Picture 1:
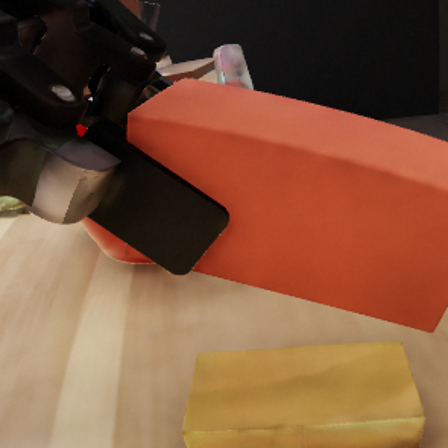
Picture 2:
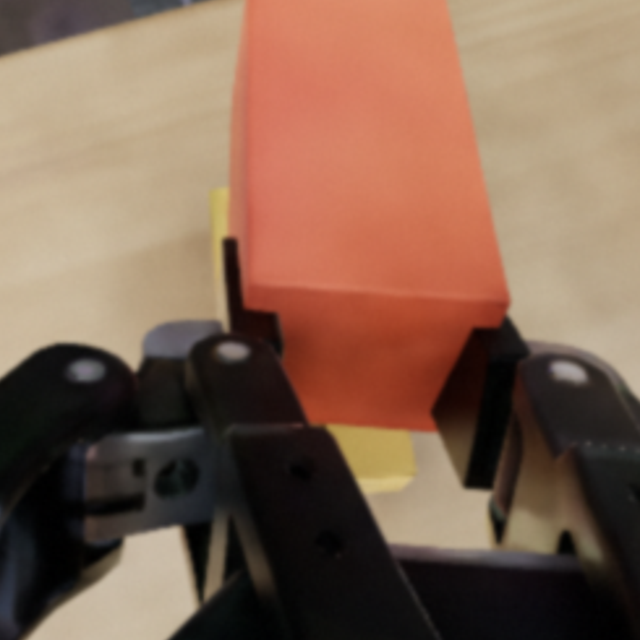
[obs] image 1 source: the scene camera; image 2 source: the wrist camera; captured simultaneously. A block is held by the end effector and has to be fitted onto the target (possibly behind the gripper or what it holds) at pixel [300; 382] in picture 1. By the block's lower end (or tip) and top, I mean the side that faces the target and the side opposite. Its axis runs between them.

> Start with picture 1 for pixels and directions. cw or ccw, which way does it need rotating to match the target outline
ccw
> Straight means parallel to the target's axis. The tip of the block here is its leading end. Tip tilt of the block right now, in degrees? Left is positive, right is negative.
+16°
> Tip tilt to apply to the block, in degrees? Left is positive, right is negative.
-16°
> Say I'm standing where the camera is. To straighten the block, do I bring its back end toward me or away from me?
Away
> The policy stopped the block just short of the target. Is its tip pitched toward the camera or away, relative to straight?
Its tip is pitched away from the camera.
